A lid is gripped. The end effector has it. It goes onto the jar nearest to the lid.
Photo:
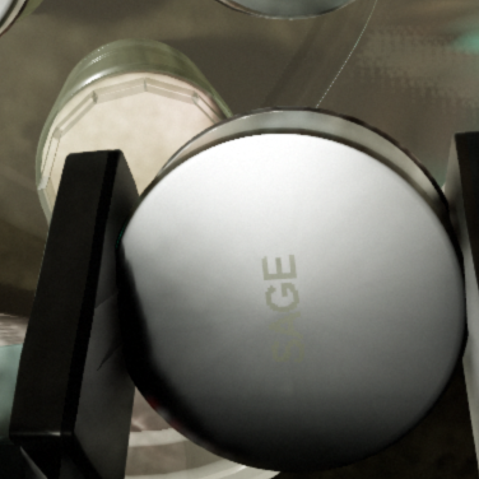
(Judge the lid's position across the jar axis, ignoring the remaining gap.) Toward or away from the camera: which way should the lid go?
Toward the camera
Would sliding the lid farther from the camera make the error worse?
Yes
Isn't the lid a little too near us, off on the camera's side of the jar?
No
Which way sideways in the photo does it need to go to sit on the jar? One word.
left
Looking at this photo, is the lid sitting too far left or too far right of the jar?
It's sitting too far right.
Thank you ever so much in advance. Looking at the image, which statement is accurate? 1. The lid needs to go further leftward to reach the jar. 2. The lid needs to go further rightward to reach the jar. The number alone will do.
1
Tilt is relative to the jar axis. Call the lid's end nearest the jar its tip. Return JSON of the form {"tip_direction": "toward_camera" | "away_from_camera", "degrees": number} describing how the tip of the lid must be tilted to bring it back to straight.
{"tip_direction": "toward_camera", "degrees": 6}
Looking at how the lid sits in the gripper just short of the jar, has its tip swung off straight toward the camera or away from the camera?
Its tip has swung 6° away from the camera.
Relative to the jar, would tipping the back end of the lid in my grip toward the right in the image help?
Yes
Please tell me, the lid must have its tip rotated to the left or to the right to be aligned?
To the left.
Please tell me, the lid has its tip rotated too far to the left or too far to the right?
Too far to the right.
